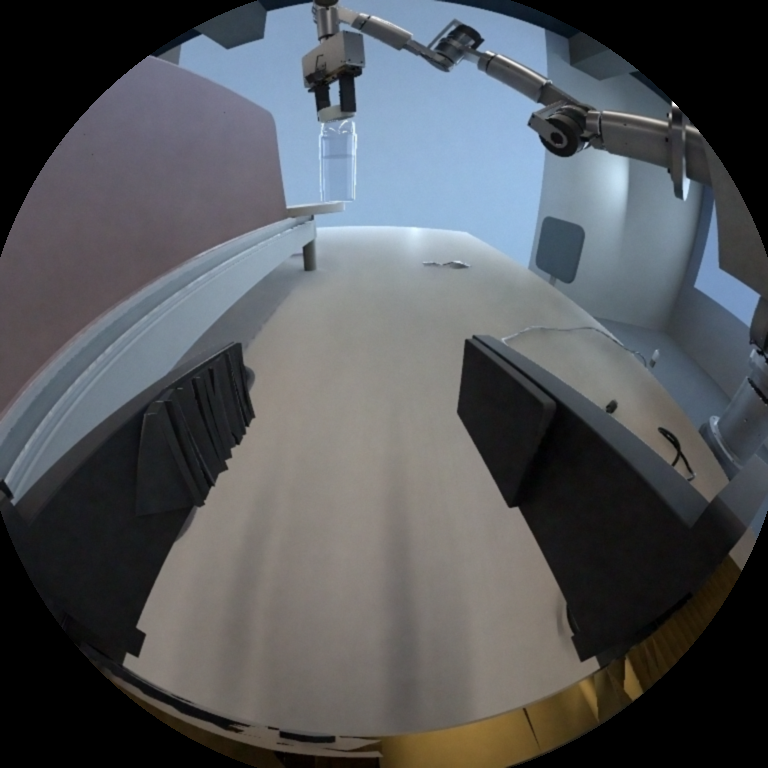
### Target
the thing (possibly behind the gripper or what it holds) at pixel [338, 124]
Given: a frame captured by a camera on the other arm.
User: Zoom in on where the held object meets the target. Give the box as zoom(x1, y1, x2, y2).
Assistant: zoom(290, 70, 390, 170)
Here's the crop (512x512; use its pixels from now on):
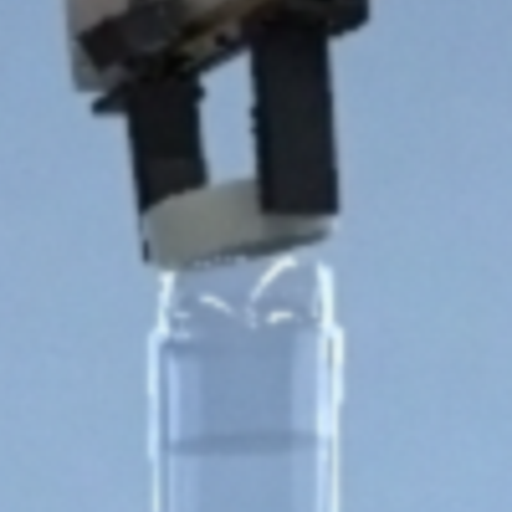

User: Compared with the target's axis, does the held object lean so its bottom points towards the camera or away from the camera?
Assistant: Away

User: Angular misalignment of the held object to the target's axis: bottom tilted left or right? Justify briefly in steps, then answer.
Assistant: Bottom at (246, 252)
20 mm back along its center line: (235, 208)
If it were straight, that would be at (247, 208)
The difference has a component of 11.8 px left
At about 2.7 px/mm, that's 11.8 / 2.7 = 4.4 mm
Its top leans asin(4.4 / 20) = 13° that way, so its bottom points right
Answer: Right
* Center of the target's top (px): (247, 277)
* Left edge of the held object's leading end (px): (155, 274)
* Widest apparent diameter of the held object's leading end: 187 px
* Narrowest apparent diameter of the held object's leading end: 19 px
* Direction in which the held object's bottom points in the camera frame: [0.17, 0.64, 0.75]
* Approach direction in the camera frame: [-0.02, 0.78, 0.63]
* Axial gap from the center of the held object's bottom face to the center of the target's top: 11.5 mm
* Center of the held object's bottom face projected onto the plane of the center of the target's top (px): (246, 278)
